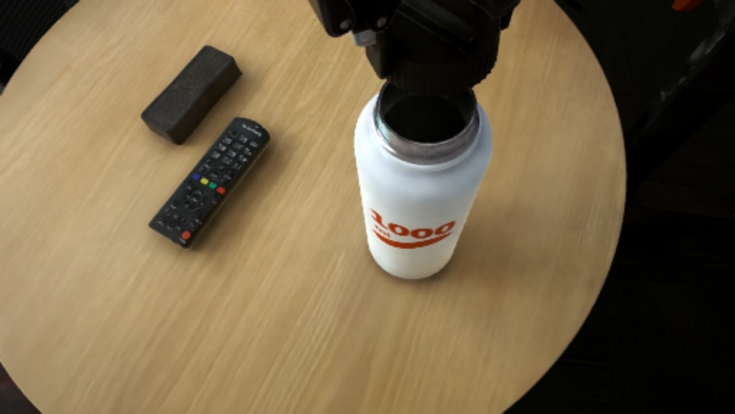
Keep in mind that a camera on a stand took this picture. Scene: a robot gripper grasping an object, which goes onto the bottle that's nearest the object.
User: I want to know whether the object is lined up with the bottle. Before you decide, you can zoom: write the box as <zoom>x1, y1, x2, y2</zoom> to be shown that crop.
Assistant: <zoom>270, 0, 520, 250</zoom>
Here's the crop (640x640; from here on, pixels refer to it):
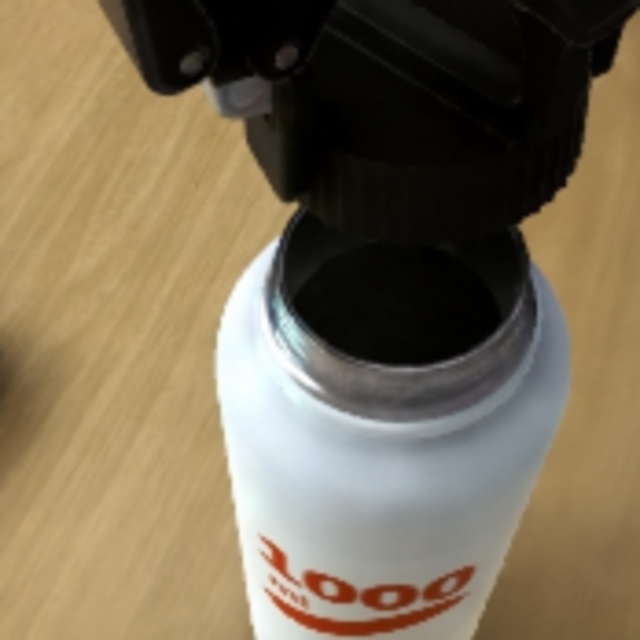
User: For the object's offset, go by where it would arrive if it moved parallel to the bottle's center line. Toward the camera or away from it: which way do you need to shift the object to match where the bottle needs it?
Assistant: Toward
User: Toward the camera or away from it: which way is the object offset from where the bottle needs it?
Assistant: Away
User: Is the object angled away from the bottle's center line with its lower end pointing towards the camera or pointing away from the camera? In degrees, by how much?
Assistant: Towards, 8°
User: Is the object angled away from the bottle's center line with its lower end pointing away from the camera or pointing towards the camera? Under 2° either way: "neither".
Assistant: Towards
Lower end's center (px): x=426, y=139
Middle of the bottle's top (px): x=402, y=264
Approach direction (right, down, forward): [0.05, 0.40, 0.92]
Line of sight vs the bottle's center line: 37°
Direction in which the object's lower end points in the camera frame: [0.12, 0.53, 0.84]
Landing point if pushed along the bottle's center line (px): x=422, y=170
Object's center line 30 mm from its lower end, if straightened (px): x=439, y=34
